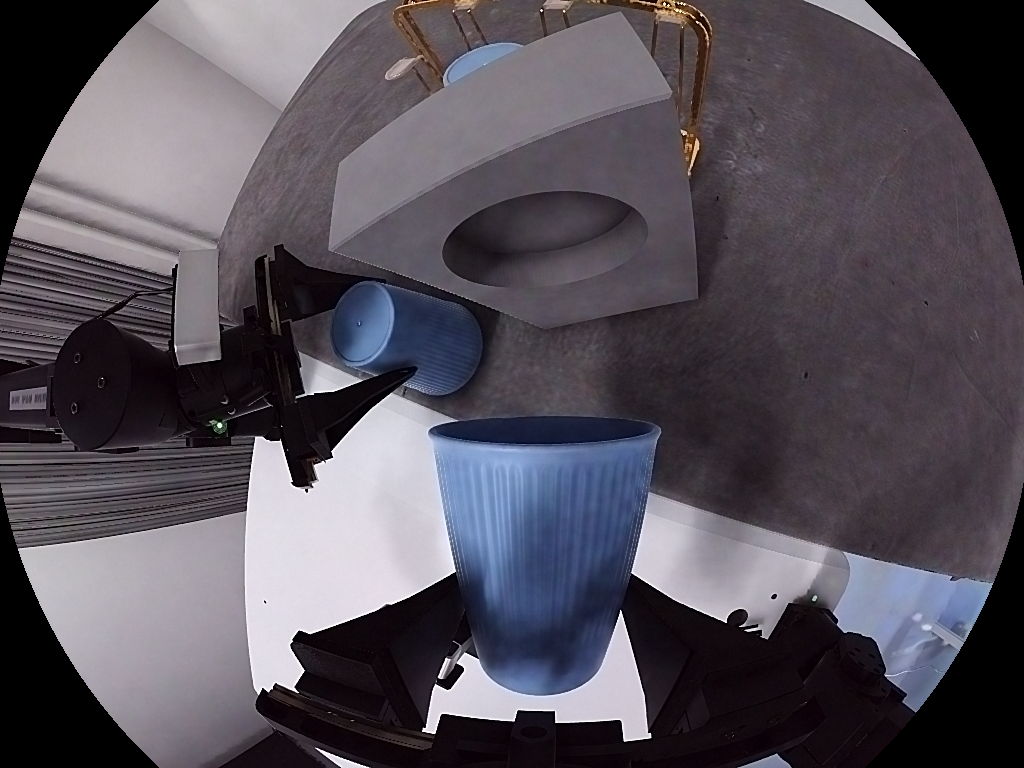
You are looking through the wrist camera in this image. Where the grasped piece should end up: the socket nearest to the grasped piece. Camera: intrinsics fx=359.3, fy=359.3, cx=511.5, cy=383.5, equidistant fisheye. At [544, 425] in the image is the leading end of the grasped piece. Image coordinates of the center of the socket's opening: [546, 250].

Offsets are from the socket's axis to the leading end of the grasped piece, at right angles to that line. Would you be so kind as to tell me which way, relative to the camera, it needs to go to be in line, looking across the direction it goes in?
Away from the camera
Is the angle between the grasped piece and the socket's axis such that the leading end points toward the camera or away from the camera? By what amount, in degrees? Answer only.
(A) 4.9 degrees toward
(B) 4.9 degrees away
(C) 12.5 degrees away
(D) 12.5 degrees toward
A
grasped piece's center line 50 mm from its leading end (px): [544, 549]
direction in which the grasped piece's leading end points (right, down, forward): [-0.02, -1.00, 0.00]
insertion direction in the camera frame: [-0.10, -0.99, 0.10]
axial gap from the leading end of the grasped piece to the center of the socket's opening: 71 mm
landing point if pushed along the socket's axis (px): [523, 247]
